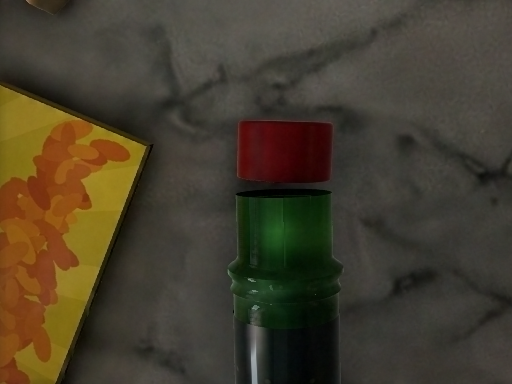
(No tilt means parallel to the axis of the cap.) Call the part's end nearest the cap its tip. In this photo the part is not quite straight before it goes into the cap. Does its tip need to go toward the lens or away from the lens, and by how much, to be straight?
Toward the lens, 3°

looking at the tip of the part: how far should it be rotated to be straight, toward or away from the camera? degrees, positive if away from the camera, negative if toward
-3°

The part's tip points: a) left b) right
a

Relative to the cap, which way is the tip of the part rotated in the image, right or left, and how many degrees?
Left, 3 degrees

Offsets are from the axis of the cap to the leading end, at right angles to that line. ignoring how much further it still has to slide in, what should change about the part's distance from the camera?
make it farther

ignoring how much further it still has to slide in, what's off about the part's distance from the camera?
it's too close

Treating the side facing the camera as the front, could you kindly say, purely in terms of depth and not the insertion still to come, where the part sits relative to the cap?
In front of it
